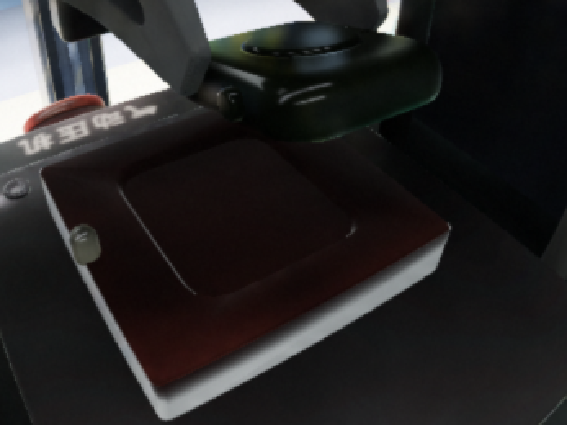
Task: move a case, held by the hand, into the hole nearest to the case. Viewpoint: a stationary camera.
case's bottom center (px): [306, 93]
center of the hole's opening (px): [233, 195]
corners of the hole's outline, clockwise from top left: [105, 172], [256, 119], [375, 222], [199, 308]
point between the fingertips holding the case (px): [293, 54]
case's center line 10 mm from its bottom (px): [302, 43]
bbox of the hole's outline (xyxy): [105, 119, 375, 308]
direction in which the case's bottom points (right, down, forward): [0.12, 0.87, 0.48]
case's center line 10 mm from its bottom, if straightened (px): [309, 46]
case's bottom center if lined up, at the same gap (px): [233, 68]
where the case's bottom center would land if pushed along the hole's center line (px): [293, 224]
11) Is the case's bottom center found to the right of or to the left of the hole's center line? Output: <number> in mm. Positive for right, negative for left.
15
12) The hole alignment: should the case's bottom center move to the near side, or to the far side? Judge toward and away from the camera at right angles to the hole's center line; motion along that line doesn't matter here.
far side
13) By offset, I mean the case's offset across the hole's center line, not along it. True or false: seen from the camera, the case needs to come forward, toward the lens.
False
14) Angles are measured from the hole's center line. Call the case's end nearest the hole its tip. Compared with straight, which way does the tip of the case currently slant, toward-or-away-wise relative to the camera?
Toward the camera
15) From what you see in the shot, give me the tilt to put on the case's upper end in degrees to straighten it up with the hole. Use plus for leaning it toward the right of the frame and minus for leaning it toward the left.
7.7°
